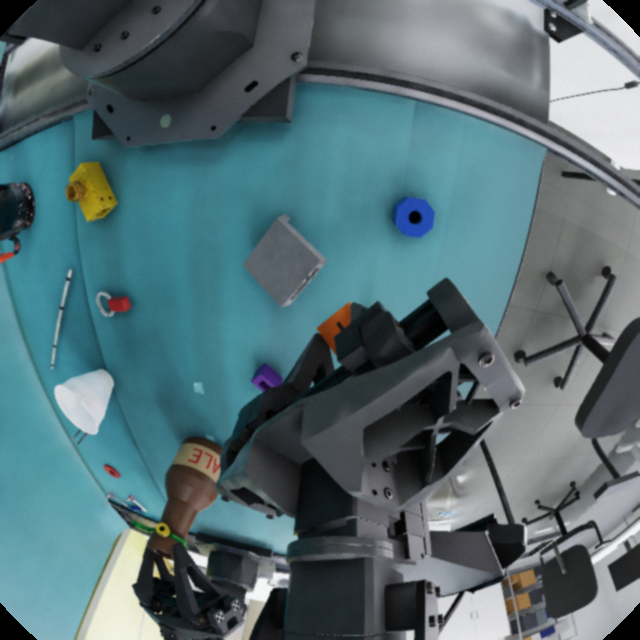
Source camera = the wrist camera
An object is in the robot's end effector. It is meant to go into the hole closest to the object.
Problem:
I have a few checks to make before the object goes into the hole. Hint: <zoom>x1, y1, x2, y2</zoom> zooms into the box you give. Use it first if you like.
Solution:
<zoom>270, 250, 390, 370</zoom>
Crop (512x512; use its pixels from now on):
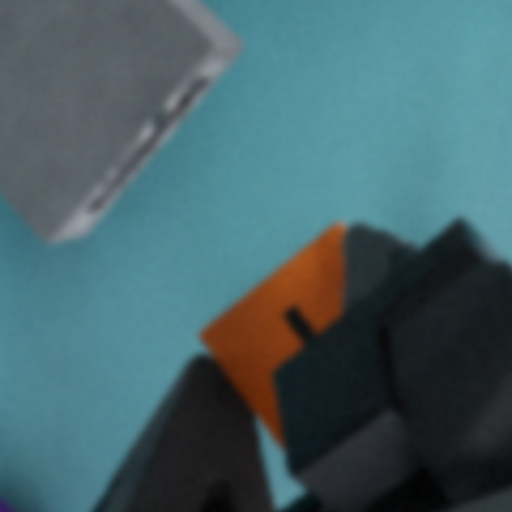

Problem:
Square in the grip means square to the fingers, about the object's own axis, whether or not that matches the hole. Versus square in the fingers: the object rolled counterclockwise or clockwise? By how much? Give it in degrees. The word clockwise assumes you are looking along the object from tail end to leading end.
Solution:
Clockwise, 7.2 deg

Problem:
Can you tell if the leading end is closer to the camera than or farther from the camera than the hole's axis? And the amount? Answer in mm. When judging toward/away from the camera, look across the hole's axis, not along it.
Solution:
Can't tell exactly from this view: somewhere between 7.0 mm closer and 4.0 mm farther. A closer look or another angle would help.

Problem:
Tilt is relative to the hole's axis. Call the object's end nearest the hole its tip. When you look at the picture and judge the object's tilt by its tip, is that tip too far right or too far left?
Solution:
The tip is too far right.

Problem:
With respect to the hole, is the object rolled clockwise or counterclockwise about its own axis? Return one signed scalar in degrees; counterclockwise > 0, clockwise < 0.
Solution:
-7.5

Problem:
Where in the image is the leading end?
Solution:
[268, 278]

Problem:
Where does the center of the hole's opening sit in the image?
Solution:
[147, 146]

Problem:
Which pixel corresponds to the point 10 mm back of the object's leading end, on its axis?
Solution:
[305, 327]

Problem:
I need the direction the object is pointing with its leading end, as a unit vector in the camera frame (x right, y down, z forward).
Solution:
[-0.59, -0.79, 0.14]

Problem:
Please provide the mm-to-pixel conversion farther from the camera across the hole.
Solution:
1.6

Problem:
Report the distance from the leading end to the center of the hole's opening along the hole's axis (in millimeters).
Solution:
30.3 mm

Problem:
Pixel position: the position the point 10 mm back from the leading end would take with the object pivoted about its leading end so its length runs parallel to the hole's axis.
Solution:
[311, 322]

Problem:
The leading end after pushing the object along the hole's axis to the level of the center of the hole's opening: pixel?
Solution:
[144, 149]

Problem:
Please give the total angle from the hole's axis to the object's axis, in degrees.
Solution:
6.8 deg
